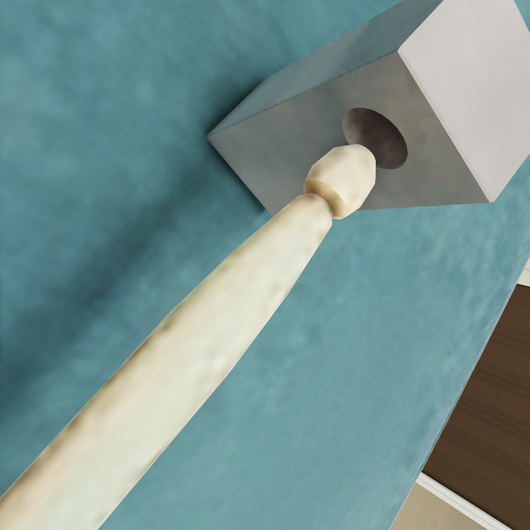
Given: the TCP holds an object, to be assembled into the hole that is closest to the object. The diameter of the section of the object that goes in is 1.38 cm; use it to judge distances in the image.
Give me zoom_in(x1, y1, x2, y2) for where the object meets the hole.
zoom_in(190, 50, 500, 360)
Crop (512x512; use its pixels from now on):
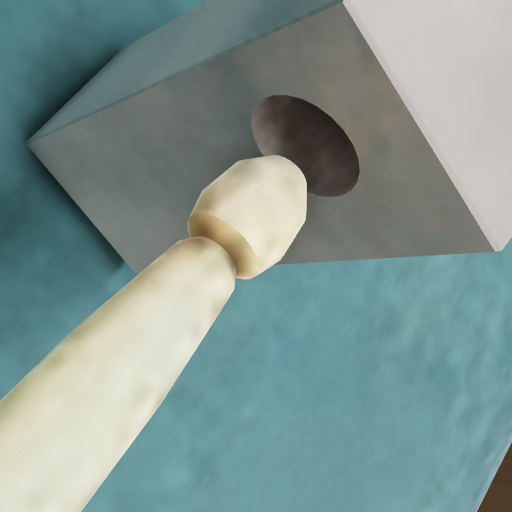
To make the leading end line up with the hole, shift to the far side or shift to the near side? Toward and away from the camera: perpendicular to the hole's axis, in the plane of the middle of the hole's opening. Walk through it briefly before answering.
Leading end at [292, 167], hole at [303, 147]
Gap along the axis ≈ 1.1 mm
Pushed straight in, it lands at [296, 162]
Its miss has a component of 15.2 px to the far side
Scale that way ≈ 4.39 px/mm
Offset = 15.2 / 4.39 = 3.5 mm
=> Near side
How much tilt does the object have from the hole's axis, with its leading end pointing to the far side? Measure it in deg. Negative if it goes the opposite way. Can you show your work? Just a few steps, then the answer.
If it were straight, the object would be seen about 56° from end-on
It's seen about 56° from end-on
Its back end leans 56 - 56 = 0°
=> 0
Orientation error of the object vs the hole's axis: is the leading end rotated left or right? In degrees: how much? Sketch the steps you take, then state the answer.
Leading end at [292, 167]
50 mm back along its center line: [52, 440]
If it were straight, that would be at [51, 441]
The difference has a component of 0.0 px left
At about 8.38 px/mm, that's 0.0 / 8.38 = 0.0 mm
Its back end leans asin(0.0 / 50) = 0° that way
=> 0°
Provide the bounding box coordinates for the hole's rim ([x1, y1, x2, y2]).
[251, 95, 359, 197]
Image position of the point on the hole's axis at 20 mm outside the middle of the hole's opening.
[213, 250]
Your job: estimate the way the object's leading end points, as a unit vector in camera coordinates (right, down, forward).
[0.63, -0.72, 0.30]
